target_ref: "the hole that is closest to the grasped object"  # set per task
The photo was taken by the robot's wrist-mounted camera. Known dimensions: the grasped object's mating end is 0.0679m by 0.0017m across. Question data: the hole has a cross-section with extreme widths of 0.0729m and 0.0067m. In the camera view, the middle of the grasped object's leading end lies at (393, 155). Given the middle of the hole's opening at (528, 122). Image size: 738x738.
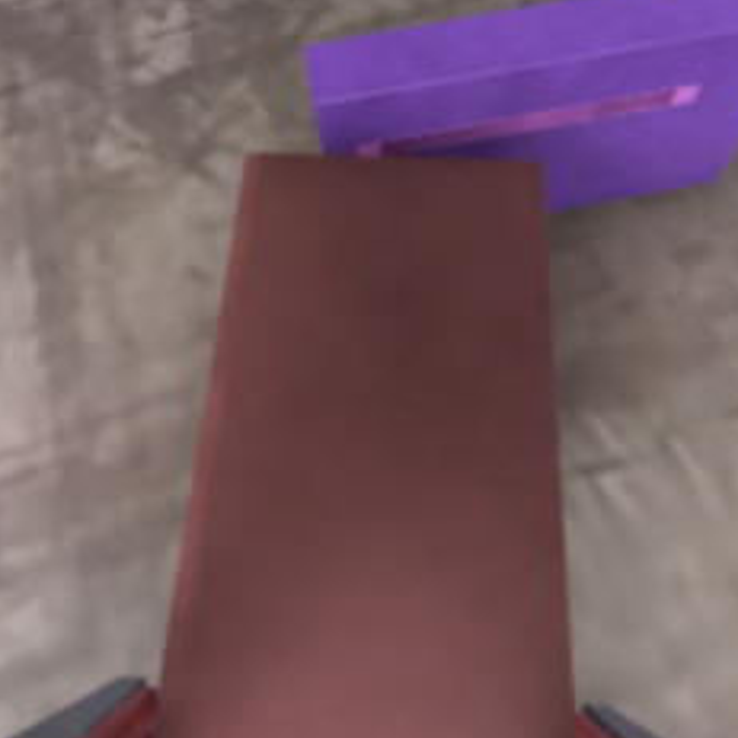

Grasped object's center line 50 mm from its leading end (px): (382, 371)
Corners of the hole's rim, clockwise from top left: (380, 142), (677, 89), (670, 104), (381, 156)
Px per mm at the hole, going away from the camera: 2.1
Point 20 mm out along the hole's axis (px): (551, 194)
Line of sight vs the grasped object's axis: 59°
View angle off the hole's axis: 60°
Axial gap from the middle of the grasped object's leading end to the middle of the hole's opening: 7 mm
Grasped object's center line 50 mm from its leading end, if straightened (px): (439, 368)
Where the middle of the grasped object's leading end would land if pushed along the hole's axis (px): (388, 131)

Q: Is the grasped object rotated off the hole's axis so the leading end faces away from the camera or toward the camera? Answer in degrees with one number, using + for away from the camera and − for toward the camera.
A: 3

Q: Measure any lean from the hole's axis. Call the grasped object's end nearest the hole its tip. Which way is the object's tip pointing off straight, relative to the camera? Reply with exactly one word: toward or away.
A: away

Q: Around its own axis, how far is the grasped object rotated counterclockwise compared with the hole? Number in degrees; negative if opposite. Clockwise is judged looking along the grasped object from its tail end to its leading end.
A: -3

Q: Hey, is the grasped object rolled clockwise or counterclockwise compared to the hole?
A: Clockwise

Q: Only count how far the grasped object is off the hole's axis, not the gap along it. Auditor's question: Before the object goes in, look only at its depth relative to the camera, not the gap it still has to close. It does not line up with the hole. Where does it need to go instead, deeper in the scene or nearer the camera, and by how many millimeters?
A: Deeper in the scene, 13 mm

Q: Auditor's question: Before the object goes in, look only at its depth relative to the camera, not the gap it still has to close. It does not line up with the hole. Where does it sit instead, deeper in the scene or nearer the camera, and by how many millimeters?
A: Nearer the camera, 13 mm

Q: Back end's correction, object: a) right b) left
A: a

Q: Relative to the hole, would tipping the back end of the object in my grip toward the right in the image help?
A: Yes
